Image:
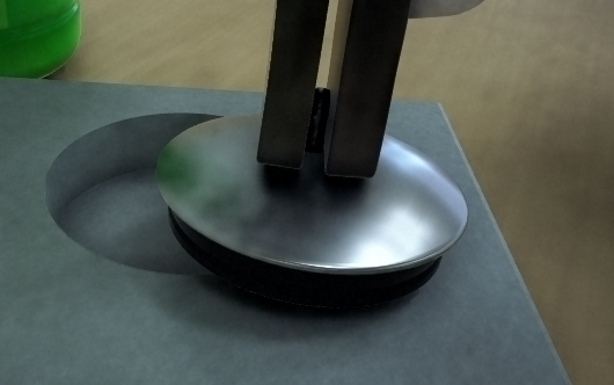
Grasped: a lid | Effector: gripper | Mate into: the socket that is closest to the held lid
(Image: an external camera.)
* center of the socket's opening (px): [186, 180]
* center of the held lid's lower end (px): [301, 220]
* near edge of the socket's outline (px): [169, 273]
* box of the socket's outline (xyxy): [43, 113, 330, 274]
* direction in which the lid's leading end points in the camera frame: [-0.06, 0.91, 0.41]
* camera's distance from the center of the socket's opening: 14.5 cm
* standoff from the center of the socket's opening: 3 mm
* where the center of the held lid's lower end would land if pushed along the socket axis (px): [300, 235]
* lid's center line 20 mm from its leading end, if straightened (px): [314, 118]
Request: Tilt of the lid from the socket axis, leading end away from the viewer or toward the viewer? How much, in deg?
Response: toward, 4.2 deg
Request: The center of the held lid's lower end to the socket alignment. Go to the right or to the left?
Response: left
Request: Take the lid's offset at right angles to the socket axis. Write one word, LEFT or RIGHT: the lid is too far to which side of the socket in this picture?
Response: RIGHT
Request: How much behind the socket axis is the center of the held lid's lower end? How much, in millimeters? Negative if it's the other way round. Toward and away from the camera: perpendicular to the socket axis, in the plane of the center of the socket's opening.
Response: -14
